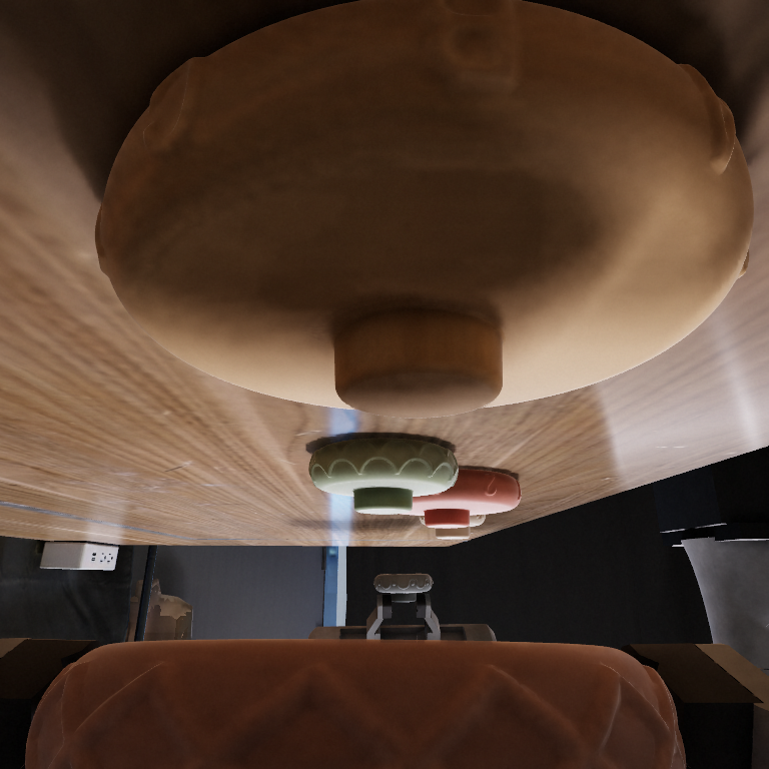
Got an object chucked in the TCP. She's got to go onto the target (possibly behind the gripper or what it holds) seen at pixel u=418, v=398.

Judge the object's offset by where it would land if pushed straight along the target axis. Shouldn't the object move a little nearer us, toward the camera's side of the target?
Yes

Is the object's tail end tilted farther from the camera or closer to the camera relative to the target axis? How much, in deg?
closer, 7.9 degrees

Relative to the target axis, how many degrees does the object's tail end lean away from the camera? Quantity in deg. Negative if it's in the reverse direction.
-7.9
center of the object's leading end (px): (363, 647)
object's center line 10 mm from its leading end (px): (361, 731)
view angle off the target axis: 72.4 degrees
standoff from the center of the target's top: 35 mm
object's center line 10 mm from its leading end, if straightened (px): (362, 729)
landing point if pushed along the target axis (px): (367, 405)
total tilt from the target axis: 7.9 degrees
